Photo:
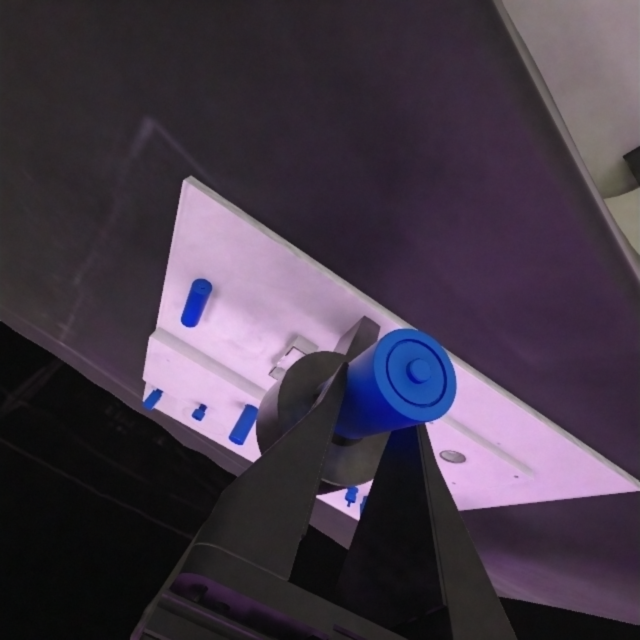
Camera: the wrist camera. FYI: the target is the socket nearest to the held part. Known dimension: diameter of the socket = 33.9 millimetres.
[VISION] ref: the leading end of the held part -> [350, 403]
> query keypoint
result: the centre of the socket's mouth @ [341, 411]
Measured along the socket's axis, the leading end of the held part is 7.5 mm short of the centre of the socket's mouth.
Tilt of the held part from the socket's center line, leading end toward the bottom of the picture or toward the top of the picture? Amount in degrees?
2° up

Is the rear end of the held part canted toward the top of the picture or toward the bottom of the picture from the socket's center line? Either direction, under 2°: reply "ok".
Down

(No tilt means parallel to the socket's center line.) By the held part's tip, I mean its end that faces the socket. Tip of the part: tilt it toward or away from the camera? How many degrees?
Toward, 13°

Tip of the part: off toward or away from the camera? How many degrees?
Away, 13°

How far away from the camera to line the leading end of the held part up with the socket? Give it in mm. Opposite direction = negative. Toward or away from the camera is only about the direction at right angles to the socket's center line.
-2

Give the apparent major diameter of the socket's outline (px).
70

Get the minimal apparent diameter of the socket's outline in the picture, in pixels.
55

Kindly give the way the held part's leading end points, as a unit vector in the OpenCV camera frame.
[-0.31, 0.41, 0.86]

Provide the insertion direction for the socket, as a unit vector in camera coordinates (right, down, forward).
[-0.46, 0.51, 0.73]

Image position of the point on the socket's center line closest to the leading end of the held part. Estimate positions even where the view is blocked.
[349, 406]

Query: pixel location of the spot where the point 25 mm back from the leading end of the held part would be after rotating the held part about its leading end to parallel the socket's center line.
[380, 385]

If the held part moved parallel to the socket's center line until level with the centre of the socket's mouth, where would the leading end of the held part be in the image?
[343, 408]
